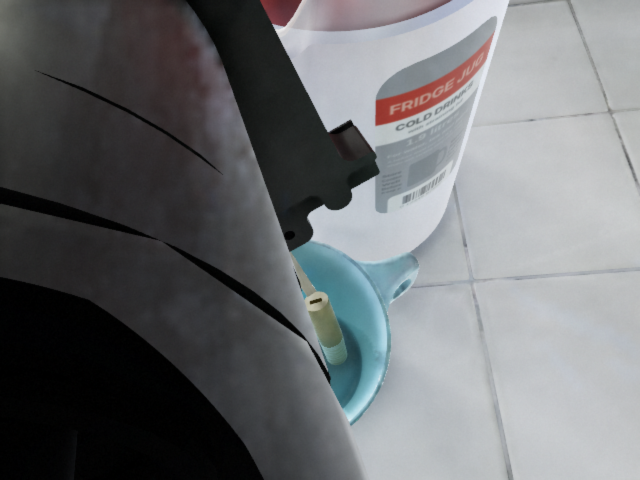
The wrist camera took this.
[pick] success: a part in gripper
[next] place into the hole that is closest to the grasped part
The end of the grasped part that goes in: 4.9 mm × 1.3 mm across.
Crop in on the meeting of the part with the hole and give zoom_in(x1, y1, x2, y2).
zoom_in(260, 240, 360, 340)
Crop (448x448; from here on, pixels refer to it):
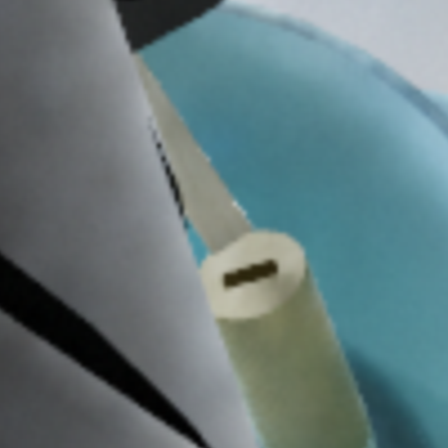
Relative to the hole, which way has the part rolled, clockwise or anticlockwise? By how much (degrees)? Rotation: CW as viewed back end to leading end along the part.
Can't tell exactly from this view: probably between 12° clockwise and 18° anticlockwise. I'd look again from closer, or from another side.
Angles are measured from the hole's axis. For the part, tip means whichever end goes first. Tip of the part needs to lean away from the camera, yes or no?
Yes
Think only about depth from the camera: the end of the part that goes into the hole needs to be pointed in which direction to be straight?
Away from the camera
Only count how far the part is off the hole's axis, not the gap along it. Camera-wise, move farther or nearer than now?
Nearer
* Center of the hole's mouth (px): (249, 274)
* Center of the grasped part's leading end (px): (231, 240)
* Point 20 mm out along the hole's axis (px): (192, 136)
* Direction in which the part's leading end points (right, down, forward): [0.46, 0.76, 0.46]
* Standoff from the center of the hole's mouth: 4 mm
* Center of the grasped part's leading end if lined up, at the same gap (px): (240, 251)
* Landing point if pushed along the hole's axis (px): (241, 263)
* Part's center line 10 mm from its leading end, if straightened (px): (202, 172)
